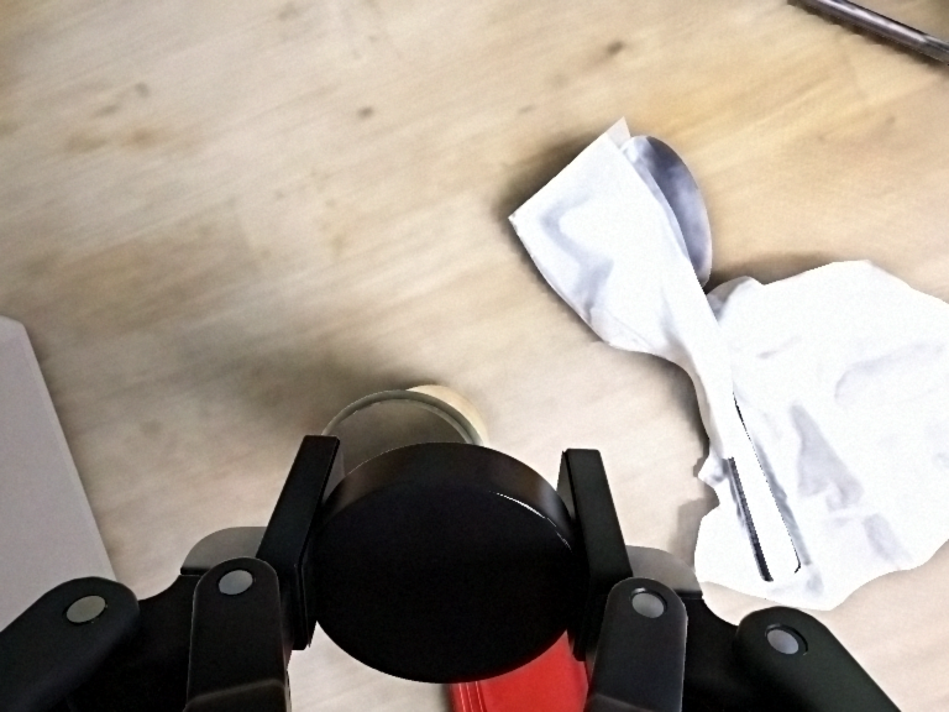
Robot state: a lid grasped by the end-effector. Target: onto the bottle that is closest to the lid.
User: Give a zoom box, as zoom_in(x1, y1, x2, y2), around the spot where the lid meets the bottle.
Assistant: zoom_in(220, 132, 800, 712)
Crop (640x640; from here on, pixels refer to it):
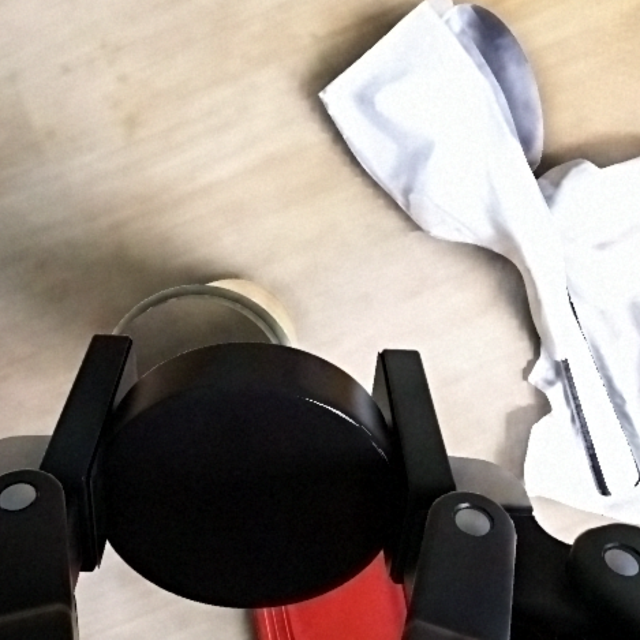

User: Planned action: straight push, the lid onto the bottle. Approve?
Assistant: No. Swing the lid's back end 28° toward the top of the picture, pivoting on its leading end. Move the lid 16.5 mm to the left and 3.0 mm toward the top of the picture. Then slide it straight on.

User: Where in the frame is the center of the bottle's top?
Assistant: (192, 395)

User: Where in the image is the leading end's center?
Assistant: (249, 458)

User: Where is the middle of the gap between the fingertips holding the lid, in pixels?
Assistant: (254, 376)

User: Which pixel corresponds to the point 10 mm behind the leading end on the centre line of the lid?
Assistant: (247, 502)

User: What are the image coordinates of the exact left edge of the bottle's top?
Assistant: (96, 394)

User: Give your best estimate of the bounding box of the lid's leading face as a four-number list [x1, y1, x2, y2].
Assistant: [107, 340, 391, 557]

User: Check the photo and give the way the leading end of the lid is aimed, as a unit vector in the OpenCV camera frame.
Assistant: [0.00, -0.45, 0.89]

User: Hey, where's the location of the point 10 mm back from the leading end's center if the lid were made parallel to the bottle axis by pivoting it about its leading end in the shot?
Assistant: (244, 475)

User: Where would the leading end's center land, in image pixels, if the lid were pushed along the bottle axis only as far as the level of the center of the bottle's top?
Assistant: (262, 408)
